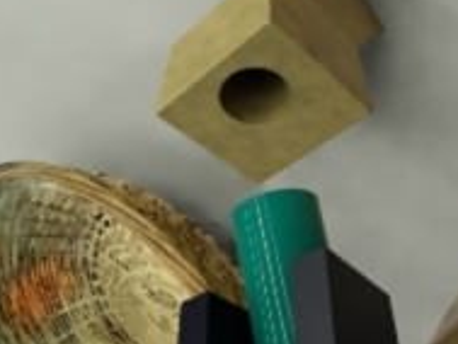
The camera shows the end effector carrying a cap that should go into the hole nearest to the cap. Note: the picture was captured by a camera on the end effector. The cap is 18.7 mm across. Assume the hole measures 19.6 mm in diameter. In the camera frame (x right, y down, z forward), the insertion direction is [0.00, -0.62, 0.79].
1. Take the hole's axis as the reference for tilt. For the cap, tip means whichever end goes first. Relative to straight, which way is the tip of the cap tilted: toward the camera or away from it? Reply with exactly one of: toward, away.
toward
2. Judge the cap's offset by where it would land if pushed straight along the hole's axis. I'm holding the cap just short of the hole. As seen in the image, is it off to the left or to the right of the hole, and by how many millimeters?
To the right, 4.9 mm
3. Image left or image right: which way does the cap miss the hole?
Image right
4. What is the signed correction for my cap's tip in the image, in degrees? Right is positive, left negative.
10°
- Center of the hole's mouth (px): [255, 97]
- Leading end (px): [275, 209]
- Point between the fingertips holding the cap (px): [282, 295]
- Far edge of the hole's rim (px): [255, 124]
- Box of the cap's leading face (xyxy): [231, 188, 319, 228]
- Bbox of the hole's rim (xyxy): [218, 67, 292, 124]
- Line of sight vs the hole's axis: 40°
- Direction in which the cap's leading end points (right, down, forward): [-0.17, -0.77, 0.61]
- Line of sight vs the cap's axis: 66°
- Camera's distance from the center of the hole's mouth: 13.3 cm
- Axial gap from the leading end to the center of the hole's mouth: 35.5 mm
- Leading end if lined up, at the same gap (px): [252, 205]
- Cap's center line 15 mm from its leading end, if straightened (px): [276, 274]
